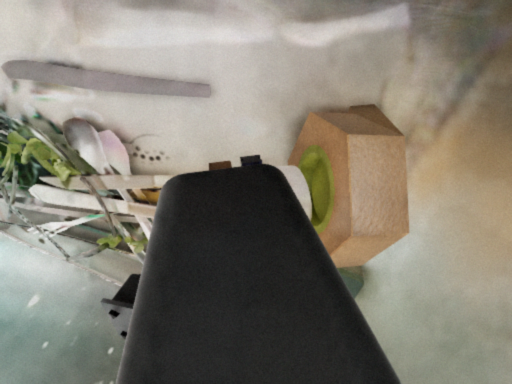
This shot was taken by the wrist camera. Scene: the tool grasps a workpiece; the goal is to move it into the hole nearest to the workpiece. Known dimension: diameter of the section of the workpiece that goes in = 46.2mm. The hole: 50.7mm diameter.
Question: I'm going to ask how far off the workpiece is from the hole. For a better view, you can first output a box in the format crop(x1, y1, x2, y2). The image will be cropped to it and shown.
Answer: crop(230, 80, 410, 260)
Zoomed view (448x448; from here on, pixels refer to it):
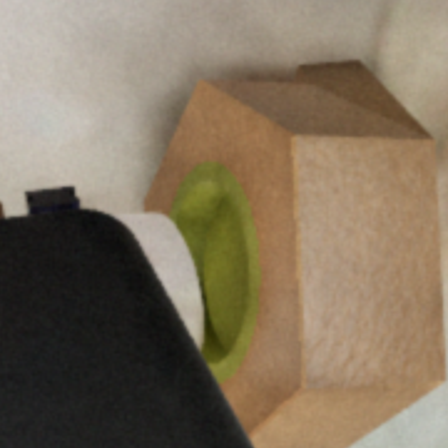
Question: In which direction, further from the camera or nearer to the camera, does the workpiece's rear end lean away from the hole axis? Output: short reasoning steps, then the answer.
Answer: Leading end at (170, 290)
10 mm back along its center line: (137, 297)
If it were straight, that would be at (136, 290)
The difference has a component of 0.4 px further from the camera
At about 1.23 px/mm, that's 0.4 / 1.23 = 0.3 mm
Its rear end leans asin(0.3 / 10) = 2° that way, so its leading end points nearer to the camera
Answer: Further
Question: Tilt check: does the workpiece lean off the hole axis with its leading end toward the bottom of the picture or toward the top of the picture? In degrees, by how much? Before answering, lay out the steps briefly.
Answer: Leading end at (170, 290)
10 mm back along its center line: (137, 297)
If it were straight, that would be at (136, 290)
The difference has a component of 6.4 px toward the bottom of the picture
At about 3.64 px/mm, that's 6.4 / 3.64 = 1.8 mm
Its rear end leans asin(1.8 / 10) = 10° that way, so its leading end points toward the top of the picture
Answer: Up, 10°
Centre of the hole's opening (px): (204, 273)
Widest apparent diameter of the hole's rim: 183 px
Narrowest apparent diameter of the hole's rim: 79 px
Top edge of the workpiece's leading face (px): (156, 212)
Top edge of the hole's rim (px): (202, 181)
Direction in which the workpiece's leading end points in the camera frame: [0.96, -0.19, 0.21]
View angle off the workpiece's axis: 70°
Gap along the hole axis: 9.1 mm
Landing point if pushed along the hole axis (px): (201, 289)
